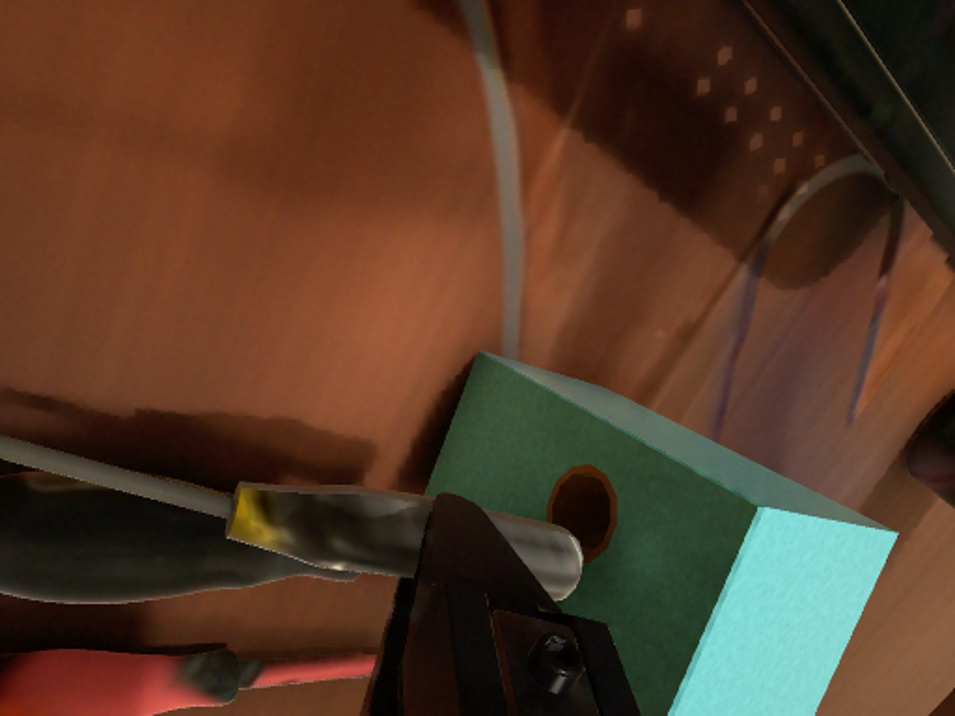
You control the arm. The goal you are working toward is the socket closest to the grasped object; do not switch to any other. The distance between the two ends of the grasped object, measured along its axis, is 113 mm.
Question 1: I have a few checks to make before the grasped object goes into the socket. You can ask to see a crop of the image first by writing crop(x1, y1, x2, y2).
crop(290, 296, 710, 716)
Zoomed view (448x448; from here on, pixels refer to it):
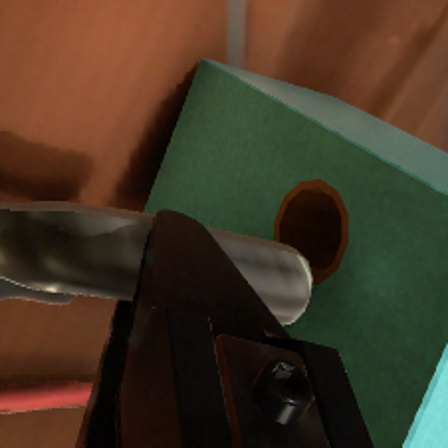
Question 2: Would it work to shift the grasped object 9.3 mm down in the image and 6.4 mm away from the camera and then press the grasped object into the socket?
No. That move goes the wrong way. Tilt the grasped object's back end 5° down in the image and 12° towards the camera, pivoting on its leading end. Move the grasped object 9.3 mm up in the image and 6.4 mm away from the camera. Then push it straight in.
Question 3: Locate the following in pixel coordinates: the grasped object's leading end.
(297, 288)
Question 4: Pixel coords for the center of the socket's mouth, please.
(309, 231)
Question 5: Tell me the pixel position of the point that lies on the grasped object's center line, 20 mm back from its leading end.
(184, 265)
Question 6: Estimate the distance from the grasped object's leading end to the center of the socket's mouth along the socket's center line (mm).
8.3
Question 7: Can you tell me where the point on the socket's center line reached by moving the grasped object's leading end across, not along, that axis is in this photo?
(274, 226)
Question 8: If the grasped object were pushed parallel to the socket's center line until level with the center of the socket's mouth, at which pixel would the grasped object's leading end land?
(333, 291)
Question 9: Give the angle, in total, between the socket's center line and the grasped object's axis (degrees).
13
